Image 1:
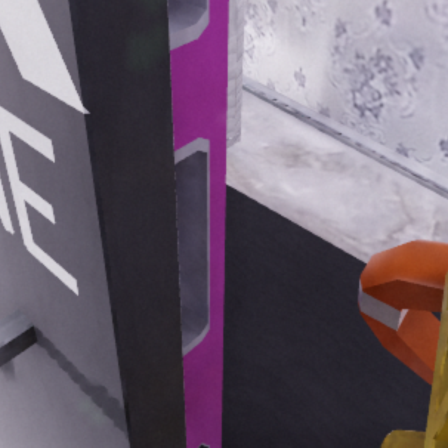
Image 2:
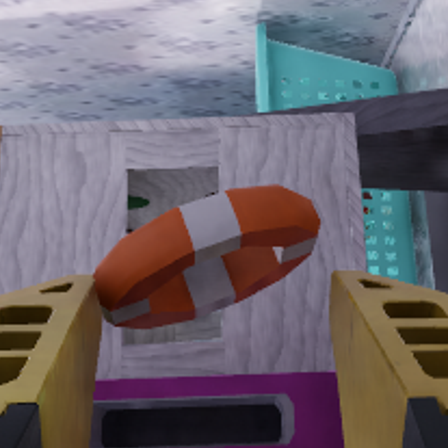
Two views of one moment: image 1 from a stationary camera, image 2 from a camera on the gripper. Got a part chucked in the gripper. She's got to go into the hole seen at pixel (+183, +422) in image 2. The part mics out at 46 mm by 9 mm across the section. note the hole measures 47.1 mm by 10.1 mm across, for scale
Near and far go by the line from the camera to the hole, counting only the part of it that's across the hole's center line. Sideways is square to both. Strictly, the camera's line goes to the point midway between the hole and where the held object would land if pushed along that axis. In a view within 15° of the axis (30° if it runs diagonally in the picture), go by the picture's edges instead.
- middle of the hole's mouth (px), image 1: (189, 260)
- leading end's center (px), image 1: (364, 279)
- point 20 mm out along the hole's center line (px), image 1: (273, 318)
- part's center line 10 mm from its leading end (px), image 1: (414, 304)
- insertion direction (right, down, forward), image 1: [-0.71, -0.38, 0.60]
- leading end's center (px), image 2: (208, 294)
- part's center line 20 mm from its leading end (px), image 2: (208, 264)
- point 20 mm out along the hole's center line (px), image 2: (176, 418)
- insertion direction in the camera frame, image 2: [0.01, 0.41, 0.91]
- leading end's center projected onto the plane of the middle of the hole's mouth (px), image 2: (213, 310)
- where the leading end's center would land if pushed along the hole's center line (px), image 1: (271, 225)
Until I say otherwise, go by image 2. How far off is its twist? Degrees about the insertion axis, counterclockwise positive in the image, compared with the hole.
+19
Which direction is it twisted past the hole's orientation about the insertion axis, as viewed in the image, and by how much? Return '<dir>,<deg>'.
counterclockwise,19
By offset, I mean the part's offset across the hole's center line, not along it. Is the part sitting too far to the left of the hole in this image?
No
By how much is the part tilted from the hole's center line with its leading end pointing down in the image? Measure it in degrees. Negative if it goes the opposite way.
7
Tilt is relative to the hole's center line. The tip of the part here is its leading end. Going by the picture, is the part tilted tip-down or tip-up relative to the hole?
tip-down
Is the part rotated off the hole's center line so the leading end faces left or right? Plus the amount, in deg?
left, 3°
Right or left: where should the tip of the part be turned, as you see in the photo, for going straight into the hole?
right
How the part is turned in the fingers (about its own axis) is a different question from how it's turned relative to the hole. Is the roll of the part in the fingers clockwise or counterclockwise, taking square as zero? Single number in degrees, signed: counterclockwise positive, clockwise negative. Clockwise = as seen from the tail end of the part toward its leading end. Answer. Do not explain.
20
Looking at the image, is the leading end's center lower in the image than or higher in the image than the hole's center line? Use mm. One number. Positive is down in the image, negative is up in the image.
-25.6
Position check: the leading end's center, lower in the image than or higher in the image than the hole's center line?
higher
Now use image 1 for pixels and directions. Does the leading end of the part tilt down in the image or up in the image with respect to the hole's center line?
down
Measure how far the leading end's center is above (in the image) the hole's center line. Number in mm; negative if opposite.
14.7
